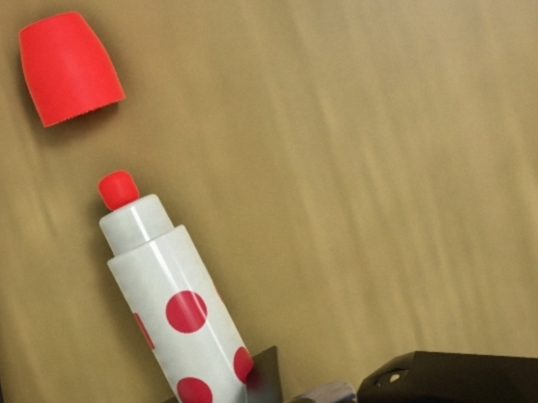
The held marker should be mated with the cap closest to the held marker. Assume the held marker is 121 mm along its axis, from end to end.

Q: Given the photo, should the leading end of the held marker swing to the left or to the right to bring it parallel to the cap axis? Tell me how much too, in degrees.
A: 5° right
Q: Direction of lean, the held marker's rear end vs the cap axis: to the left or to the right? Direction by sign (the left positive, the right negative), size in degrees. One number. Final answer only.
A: -5
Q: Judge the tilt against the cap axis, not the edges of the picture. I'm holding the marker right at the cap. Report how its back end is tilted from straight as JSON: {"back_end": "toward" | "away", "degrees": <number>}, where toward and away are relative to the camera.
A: {"back_end": "toward", "degrees": 9}
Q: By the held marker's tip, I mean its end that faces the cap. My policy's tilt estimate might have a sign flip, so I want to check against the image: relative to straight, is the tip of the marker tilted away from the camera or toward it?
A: The tip is tilted away from the camera.
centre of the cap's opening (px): (85, 112)
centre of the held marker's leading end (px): (110, 174)
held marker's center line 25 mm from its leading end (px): (168, 287)
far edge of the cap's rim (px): (85, 112)
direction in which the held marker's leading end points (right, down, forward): [-0.44, -0.89, -0.08]
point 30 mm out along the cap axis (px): (140, 247)
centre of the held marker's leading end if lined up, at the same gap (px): (109, 172)
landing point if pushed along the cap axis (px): (84, 111)
